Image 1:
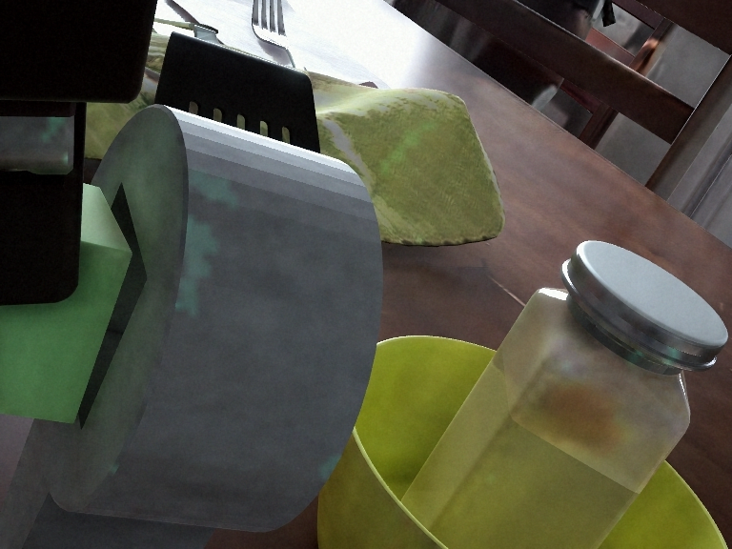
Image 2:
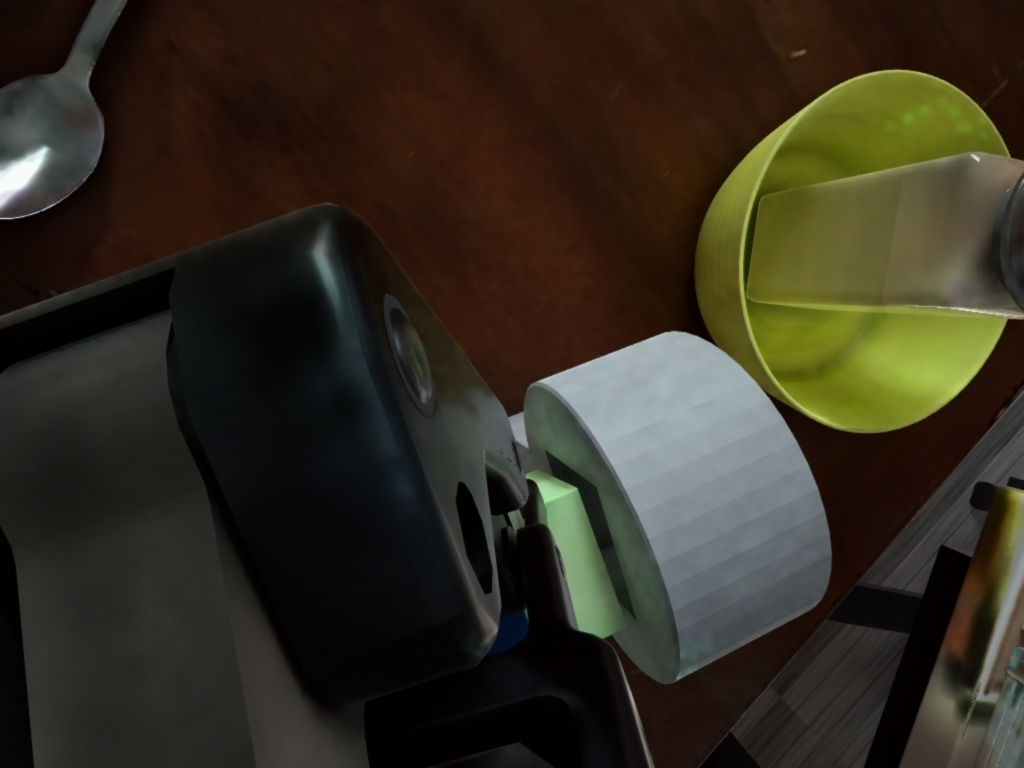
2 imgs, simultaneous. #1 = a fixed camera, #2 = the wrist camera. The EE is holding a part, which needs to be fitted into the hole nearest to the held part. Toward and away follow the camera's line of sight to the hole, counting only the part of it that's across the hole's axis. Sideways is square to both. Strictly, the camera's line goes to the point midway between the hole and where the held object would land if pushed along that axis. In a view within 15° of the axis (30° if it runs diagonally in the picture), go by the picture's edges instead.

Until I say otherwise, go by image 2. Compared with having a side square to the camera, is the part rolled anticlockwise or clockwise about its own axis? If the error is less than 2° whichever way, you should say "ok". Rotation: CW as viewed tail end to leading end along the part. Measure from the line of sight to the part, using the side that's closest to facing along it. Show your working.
Across its leading end, its midline runs from (555, 477) to (601, 602)
Square to the camera, that would run from (550, 477) to (608, 606)
So it's rolled about 20° clockwise
Answer: Clockwise

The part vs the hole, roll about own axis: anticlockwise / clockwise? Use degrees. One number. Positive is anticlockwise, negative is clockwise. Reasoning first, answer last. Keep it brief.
Across its leading end, its midline runs from (555, 477) to (601, 602)
Matched to the hole, that would run from (559, 479) to (596, 598)
So it's rolled about 10° anticlockwise
Answer: 10

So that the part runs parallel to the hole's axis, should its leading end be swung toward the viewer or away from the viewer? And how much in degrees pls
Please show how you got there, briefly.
Leading end at (578, 540)
10 mm back along its center line: (539, 557)
If it were straight, that would be at (539, 557)
The difference has a component of 0.0 px away from the viewer
At about 0.66 px/mm, that's 0.0 / 0.66 = 0.0 mm
Its tail end leans asin(0.0 / 10) = 0° that way
Answer: 0°

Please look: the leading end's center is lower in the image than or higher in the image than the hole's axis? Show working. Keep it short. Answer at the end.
Leading end at (578, 540), hole at (586, 527)
Gap along the axis ≈ 3.1 mm
Pushed straight in, it lands at (590, 535)
Its miss has a component of 7.8 px toward the bottom of the picture
Scale that way ≈ 4.41 px/mm
Offset = 7.8 / 4.41 = 1.8 mm
Answer: Lower

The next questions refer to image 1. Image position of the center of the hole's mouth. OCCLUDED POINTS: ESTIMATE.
(102, 302)

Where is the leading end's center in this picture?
(87, 300)

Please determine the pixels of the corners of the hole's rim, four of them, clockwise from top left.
(121, 181), (147, 278), (81, 431), (64, 321)

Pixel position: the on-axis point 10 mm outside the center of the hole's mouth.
(46, 290)

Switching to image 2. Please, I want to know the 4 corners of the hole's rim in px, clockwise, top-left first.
(544, 448), (596, 487), (636, 621), (579, 559)

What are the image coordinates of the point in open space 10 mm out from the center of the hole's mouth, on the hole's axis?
(548, 545)

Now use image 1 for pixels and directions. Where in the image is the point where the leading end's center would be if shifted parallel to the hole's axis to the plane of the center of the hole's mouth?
(104, 303)

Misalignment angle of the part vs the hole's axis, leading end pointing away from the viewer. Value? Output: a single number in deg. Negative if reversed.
0
